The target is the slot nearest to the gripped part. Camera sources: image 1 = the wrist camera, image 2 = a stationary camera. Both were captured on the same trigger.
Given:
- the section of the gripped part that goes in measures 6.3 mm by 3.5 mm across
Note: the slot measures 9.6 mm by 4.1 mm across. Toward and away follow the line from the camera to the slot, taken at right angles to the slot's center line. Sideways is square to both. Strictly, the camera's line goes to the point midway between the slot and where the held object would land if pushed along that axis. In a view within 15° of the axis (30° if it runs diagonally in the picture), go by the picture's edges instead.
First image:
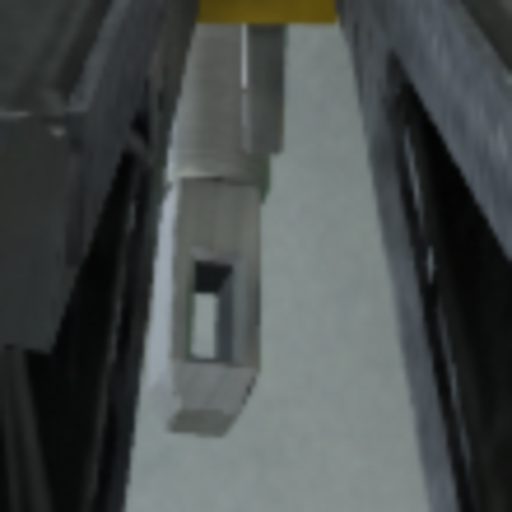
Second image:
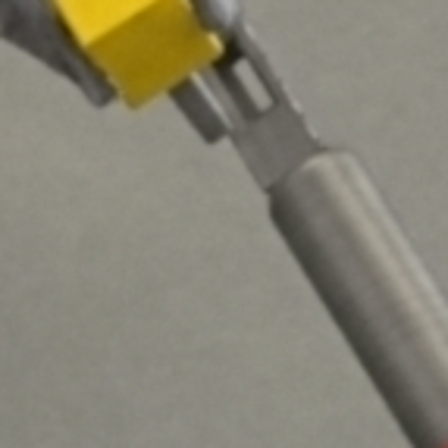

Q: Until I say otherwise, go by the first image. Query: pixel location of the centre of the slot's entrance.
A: [216, 305]
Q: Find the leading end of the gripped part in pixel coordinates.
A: [264, 138]
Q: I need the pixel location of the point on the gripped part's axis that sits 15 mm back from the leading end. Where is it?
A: [264, 54]
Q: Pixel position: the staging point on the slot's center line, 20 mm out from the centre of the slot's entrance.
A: [272, 212]
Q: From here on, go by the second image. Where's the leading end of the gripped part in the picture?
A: [214, 126]
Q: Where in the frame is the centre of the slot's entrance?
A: [236, 79]
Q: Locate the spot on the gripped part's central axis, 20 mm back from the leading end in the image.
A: [172, 71]
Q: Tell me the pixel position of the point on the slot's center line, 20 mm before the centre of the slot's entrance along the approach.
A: [159, 53]
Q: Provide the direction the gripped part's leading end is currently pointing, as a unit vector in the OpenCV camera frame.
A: [0.20, 0.31, 0.93]
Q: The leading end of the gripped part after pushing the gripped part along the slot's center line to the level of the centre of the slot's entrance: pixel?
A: [275, 145]
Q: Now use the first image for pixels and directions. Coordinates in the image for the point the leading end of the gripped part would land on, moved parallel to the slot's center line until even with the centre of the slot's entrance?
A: [220, 215]
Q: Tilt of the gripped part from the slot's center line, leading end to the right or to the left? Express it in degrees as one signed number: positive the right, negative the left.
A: 13.4
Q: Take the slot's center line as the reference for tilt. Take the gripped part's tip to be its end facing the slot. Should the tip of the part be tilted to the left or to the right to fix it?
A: The tip should be tilted to the left.
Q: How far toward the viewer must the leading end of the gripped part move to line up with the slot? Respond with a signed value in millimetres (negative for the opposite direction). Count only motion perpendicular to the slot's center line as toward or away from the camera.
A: 8
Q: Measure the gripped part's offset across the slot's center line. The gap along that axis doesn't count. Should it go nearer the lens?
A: Yes
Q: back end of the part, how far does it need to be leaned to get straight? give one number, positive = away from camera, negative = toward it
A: +7.9°
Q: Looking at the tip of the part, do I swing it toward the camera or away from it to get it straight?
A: Toward
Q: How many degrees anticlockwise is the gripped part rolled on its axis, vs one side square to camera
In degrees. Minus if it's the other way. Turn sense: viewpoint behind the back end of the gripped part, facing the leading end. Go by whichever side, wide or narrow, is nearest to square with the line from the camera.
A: 0.3
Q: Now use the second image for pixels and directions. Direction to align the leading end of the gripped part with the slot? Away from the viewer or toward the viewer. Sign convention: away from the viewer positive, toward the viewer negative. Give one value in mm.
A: 7
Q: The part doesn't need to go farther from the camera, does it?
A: Yes, it does.
